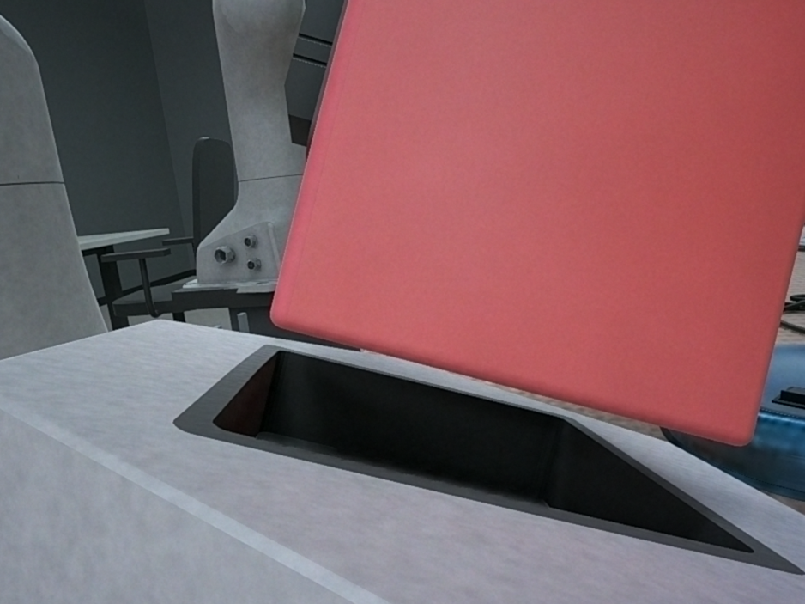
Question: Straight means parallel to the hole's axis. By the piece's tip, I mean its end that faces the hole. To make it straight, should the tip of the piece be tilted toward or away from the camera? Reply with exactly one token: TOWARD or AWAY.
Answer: AWAY
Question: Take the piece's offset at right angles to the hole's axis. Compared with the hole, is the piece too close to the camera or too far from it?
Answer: Too far
